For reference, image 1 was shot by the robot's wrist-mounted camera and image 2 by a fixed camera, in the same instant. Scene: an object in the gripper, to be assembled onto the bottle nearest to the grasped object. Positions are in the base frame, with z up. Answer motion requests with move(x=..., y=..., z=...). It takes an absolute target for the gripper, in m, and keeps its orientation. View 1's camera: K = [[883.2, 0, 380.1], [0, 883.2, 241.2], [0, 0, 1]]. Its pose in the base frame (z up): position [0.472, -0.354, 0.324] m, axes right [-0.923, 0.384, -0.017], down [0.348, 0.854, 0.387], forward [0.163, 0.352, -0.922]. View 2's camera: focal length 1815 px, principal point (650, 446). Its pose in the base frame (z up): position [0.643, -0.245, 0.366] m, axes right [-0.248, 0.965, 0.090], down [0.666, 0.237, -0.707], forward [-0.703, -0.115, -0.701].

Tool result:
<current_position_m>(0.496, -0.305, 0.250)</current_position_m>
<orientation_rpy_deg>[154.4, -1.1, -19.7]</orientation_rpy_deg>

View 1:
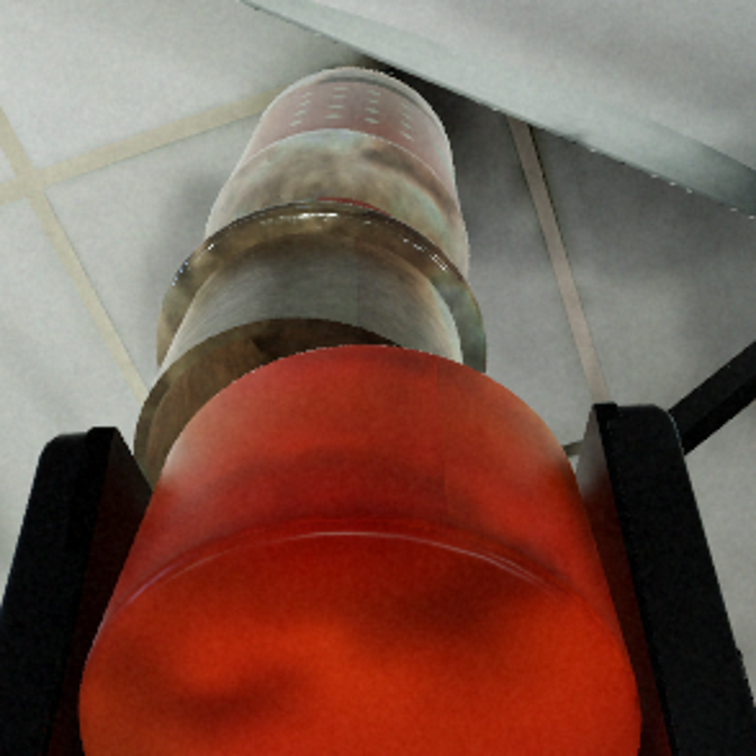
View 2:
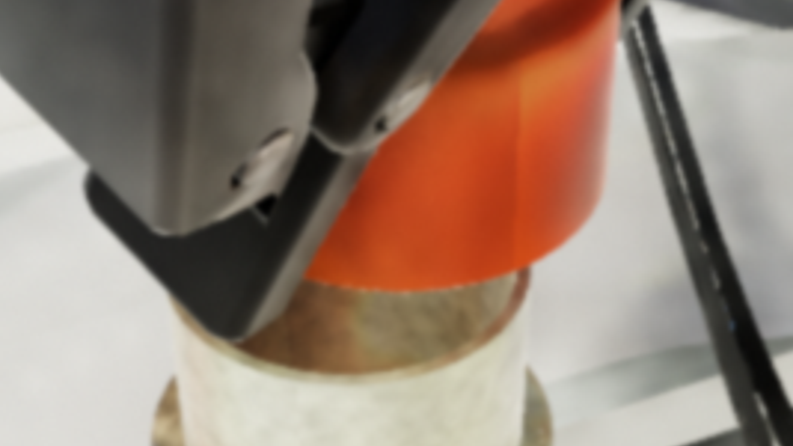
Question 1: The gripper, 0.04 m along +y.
move(x=0.496, y=-0.265, z=0.250)
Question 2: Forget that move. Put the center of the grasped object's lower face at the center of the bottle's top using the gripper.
move(x=0.503, y=-0.308, z=0.241)
